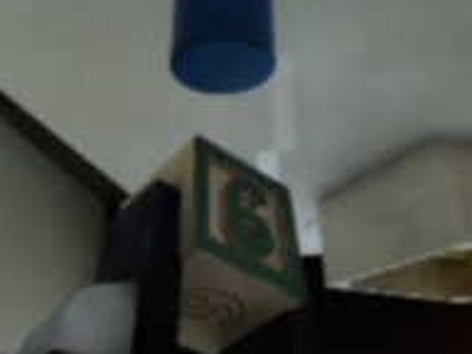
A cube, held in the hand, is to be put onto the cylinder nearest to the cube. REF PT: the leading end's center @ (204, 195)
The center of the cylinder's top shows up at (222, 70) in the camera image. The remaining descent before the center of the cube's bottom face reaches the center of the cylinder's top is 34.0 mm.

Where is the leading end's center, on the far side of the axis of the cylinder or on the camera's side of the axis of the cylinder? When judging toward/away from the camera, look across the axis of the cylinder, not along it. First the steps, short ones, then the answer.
Leading end at (204, 195), cylinder at (222, 70)
Gap along the axis ≈ 34.0 mm
Pushed straight on, it lands at (206, 80)
Its miss has a component of 10.5 px away from the camera
Scale that way ≈ 1.97 px/mm
Offset = 10.5 / 1.97 = 5.3 mm
Final answer: far side

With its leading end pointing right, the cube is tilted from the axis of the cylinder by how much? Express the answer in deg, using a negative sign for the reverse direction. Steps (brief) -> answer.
Leading end at (204, 195)
30 mm back along its center line: (204, 308)
If it were straight, that would be at (202, 326)
The difference has a component of 2.9 px right
At about 4.74 px/mm, that's 2.9 / 4.74 = 0.6 mm
Its rear end leans asin(0.6 / 30) = 1° that way, so its leading end points left
Final answer: -1

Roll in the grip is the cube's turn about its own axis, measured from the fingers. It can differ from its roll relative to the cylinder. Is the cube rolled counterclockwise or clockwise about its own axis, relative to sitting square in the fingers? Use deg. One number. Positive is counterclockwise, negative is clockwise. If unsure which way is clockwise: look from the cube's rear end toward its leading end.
-1

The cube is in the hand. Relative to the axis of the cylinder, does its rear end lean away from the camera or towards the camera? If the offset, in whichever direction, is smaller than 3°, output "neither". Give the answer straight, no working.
towards
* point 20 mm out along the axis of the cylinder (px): (223, 135)
